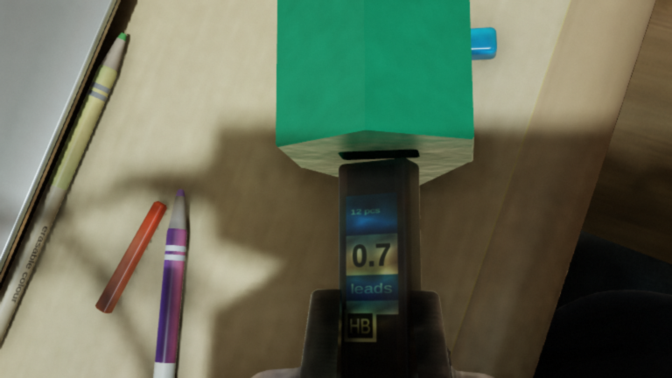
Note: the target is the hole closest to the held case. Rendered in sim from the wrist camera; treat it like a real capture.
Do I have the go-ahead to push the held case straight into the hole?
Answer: Not yet. Roll the held case 17° clockwise, as seen from its tail end. Then guide it straight in.
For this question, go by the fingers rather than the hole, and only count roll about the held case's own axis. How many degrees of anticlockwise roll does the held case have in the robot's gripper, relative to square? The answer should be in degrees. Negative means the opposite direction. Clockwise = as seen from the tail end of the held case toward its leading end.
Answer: +24
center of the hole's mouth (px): (379, 154)
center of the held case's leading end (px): (378, 163)
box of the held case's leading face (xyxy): [336, 156, 420, 170]
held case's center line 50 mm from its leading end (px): (380, 369)
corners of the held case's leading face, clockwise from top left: (336, 163), (407, 156), (420, 163), (352, 170)
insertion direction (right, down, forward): [0.00, -0.99, 0.16]
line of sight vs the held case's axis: 78°
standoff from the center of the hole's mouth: 2.2 mm
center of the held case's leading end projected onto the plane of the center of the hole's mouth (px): (378, 154)
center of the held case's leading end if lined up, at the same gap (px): (379, 163)
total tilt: 1°
